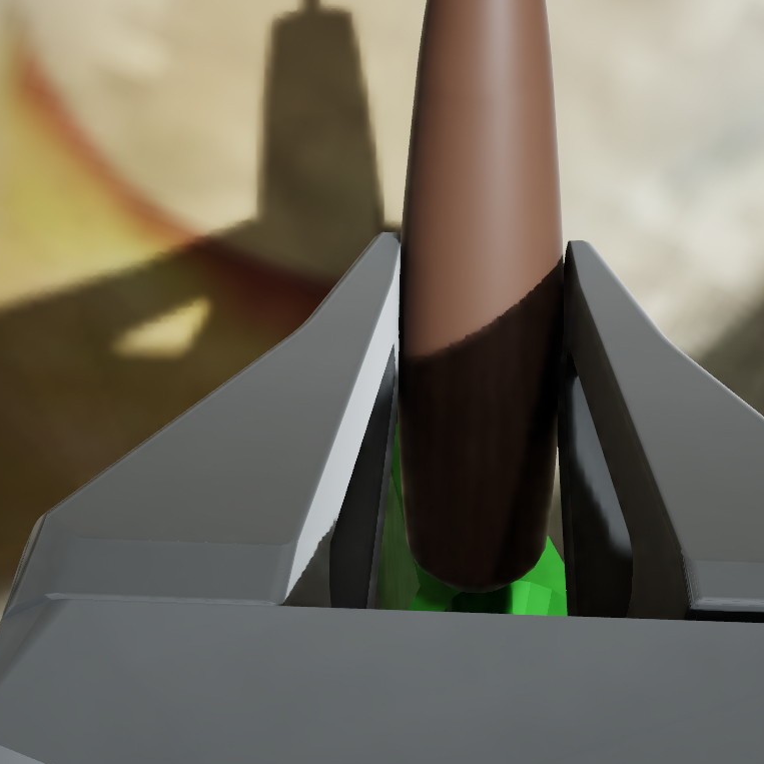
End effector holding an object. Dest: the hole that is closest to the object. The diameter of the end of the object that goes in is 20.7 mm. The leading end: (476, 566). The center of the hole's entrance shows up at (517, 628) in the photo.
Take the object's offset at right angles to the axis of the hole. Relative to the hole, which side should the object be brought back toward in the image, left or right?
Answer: Right

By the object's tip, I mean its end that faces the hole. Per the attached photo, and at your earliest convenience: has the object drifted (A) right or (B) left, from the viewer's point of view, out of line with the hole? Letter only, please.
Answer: B

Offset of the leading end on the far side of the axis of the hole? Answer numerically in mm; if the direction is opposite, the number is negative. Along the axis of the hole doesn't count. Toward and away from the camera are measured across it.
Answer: 3

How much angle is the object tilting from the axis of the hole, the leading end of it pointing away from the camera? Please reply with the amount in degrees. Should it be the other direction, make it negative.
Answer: -1

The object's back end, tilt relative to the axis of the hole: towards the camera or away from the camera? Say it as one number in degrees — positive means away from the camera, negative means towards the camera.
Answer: 1
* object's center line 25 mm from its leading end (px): (478, 418)
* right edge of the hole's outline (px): (592, 641)
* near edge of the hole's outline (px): (510, 682)
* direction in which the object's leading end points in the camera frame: [-0.02, 0.88, 0.47]
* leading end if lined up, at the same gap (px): (524, 590)
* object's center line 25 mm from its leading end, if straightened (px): (497, 421)
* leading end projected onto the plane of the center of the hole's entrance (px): (470, 605)
